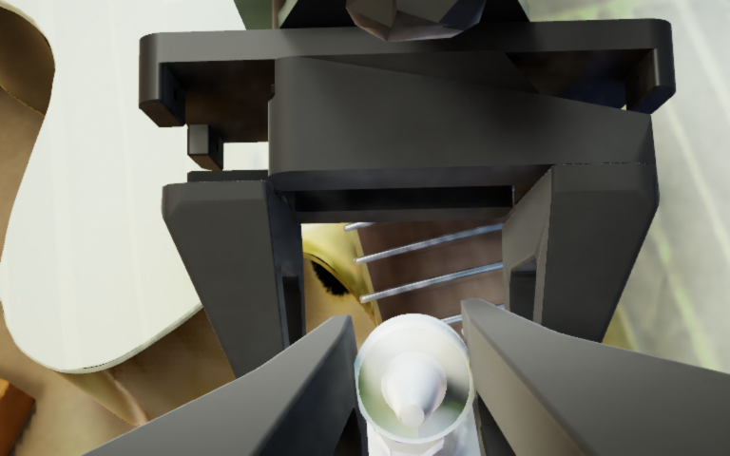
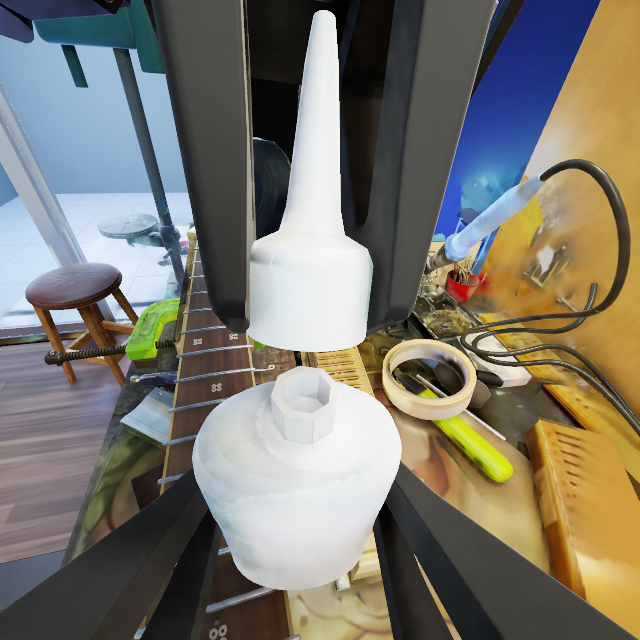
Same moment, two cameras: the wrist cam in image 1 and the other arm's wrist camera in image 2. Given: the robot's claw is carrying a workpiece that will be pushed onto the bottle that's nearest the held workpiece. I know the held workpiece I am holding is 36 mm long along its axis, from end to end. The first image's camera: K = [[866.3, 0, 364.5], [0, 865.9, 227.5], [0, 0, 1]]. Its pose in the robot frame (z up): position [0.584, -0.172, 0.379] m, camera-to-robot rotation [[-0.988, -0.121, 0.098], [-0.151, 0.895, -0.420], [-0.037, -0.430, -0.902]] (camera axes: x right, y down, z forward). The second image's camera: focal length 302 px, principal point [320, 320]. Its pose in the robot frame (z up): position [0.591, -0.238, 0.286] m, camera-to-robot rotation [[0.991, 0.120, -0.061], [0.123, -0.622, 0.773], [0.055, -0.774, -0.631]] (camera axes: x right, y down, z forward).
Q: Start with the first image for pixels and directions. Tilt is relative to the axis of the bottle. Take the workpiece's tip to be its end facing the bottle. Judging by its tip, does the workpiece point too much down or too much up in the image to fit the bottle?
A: up
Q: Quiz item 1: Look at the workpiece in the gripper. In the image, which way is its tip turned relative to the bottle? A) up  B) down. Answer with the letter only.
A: A
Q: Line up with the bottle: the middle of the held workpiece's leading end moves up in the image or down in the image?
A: Down
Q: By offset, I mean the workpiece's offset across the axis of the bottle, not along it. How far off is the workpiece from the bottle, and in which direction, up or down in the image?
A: 2.4 mm up
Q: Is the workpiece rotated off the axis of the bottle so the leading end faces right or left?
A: Right
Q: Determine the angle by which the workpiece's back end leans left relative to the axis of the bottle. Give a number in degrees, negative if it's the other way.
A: 2
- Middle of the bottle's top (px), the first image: [411, 415]
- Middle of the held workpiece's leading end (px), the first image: [414, 371]
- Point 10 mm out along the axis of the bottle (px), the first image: [412, 400]
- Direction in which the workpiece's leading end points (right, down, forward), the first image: [0.06, 0.04, 1.00]
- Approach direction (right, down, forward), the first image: [0.04, 0.43, 0.90]
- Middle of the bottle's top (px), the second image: [305, 390]
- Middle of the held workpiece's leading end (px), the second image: [306, 329]
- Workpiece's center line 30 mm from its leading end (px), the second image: [321, 76]
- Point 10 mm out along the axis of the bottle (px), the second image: [307, 351]
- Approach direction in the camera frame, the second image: [-0.06, 0.77, 0.63]
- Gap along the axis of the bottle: 16.8 mm
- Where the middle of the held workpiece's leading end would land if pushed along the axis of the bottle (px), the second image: [303, 402]
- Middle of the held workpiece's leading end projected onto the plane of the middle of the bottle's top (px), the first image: [412, 400]
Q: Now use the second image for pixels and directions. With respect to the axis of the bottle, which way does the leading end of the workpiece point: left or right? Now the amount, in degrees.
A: Left, 1 deg
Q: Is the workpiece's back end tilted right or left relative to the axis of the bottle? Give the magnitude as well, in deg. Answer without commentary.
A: Right, 1 deg
